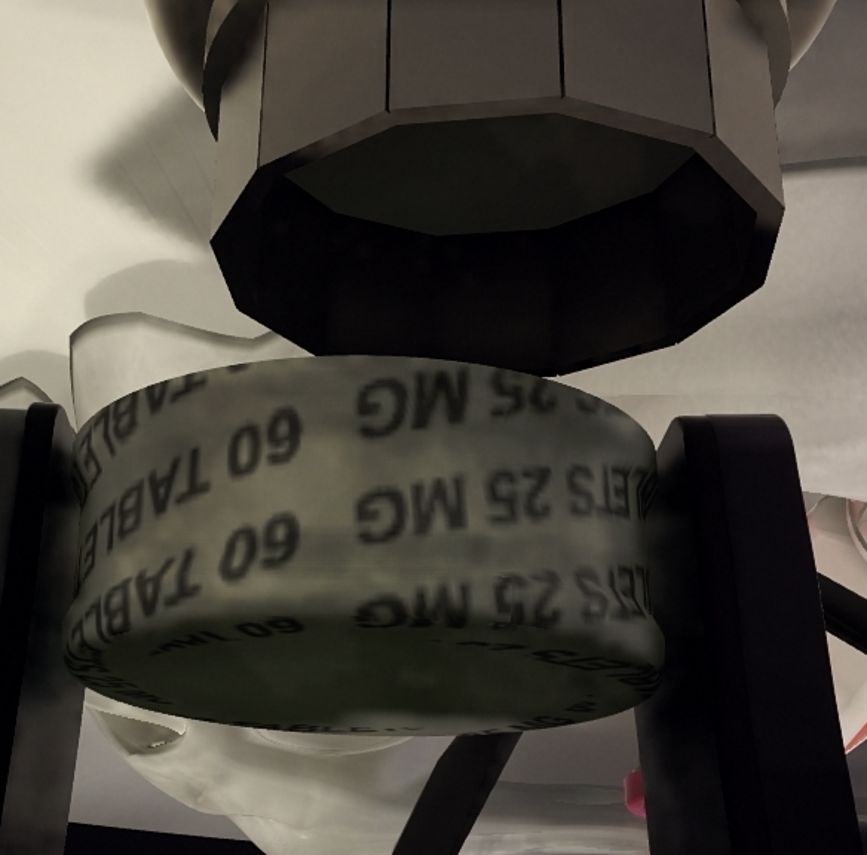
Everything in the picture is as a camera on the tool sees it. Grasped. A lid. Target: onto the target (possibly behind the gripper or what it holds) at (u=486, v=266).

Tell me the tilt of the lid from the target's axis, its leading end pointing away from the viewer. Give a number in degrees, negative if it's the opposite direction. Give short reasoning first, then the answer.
If it were straight, the lid would be seen about 67° from end-on
It's seen about 70° from end-on
Its rear end leans 70 - 67 = 3° away from the viewer, so its leading end points toward the viewer
Answer: -3
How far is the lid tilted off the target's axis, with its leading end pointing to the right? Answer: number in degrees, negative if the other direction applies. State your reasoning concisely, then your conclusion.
Leading end at (355, 473)
10 mm back along its center line: (354, 614)
If it were straight, that would be at (352, 612)
The difference has a component of 1.9 px to the right
At about 15.16 px/mm, that's 1.9 / 15.16 = 0.1 mm
Its rear end leans asin(0.1 / 10) = 1° that way, so its leading end points to the left
Answer: -1
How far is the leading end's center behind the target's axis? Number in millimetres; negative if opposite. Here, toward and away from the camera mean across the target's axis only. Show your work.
Leading end at (355, 473), target at (486, 266)
Gap along the axis ≈ 7.7 mm
Pushed straight on, it lands at (358, 374)
Its miss has a component of 106.0 px away from the viewer
Scale that way ≈ 7.21 px/mm
Offset = 106.0 / 7.21 = 14.7 mm
Answer: 14.7
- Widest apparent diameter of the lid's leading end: 583 px
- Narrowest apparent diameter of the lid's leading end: 199 px
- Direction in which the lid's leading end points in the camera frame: [0.06, -0.93, 0.36]
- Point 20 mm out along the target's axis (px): (491, 578)
